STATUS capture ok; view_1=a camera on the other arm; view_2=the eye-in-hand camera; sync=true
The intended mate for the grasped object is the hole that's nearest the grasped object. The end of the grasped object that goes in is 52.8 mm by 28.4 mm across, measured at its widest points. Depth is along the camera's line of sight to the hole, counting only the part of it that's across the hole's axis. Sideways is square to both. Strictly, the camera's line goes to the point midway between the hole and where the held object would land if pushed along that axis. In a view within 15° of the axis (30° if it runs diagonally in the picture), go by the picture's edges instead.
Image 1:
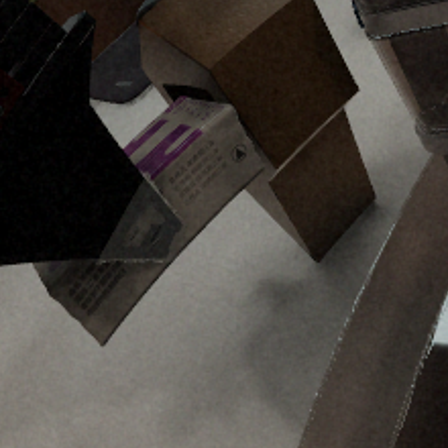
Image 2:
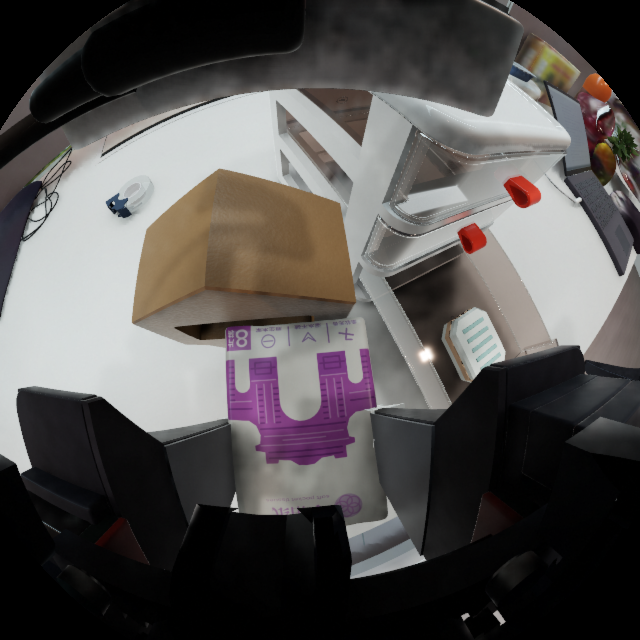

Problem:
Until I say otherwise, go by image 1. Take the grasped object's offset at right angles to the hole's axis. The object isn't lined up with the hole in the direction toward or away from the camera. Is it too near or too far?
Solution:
Too near

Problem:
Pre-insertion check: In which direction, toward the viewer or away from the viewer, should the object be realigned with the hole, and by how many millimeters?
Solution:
Away from the viewer, 17.0 mm

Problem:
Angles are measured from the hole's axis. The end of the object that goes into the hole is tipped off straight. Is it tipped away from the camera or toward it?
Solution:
away

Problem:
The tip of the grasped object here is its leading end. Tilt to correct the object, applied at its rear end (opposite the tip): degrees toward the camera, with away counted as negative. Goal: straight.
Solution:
-2°

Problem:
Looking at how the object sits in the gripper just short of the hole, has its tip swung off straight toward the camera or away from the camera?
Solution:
Its tip has swung 2° away from the camera.

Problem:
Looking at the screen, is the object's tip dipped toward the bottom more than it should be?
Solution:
Yes

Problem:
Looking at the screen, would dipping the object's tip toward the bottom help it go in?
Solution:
No

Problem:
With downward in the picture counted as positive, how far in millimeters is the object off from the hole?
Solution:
+9.7 mm

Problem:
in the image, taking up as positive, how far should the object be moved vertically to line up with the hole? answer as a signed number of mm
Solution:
+9.7 mm
